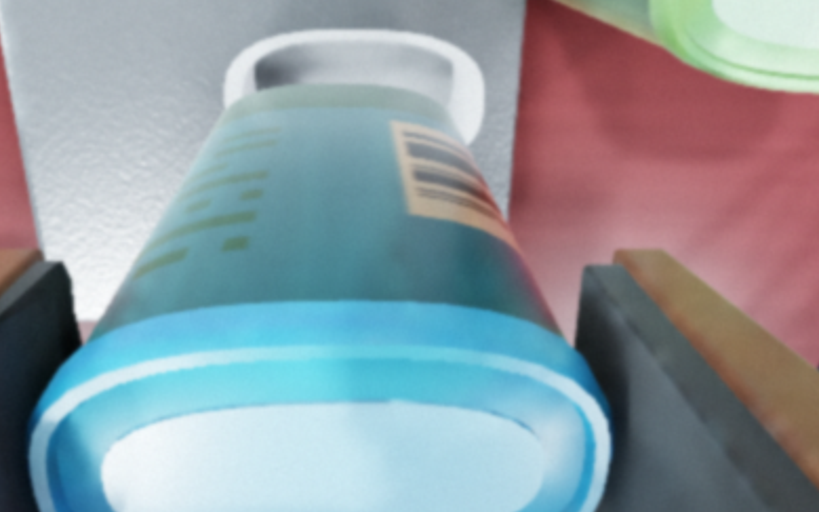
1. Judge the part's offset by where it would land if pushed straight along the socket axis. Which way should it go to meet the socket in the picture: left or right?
Right

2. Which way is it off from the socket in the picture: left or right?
Left

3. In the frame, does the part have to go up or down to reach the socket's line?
It has to go up in the frame.

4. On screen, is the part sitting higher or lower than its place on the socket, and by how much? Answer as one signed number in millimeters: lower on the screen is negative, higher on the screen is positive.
-3.3 mm

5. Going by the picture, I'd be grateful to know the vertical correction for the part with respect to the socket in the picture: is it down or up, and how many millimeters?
Up, 3.3 mm
